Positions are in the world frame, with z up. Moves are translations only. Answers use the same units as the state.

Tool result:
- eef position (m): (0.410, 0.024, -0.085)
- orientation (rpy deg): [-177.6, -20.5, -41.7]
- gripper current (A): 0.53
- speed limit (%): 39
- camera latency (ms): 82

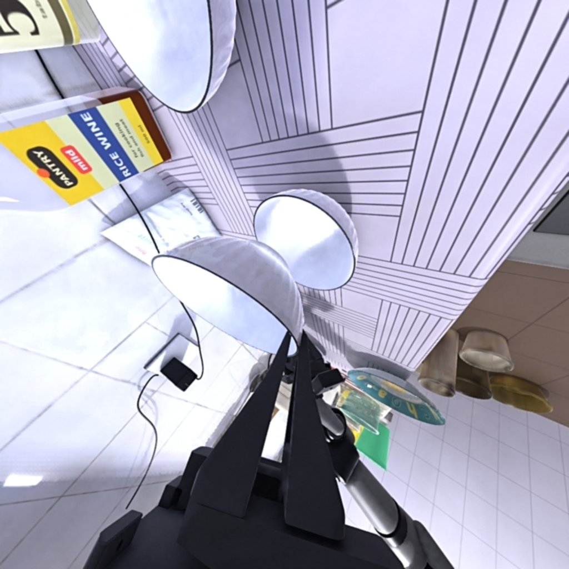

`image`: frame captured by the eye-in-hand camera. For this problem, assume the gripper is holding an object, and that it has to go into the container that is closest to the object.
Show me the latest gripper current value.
0.53 A

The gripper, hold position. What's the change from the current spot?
(0.000, 0.000, 0.000)
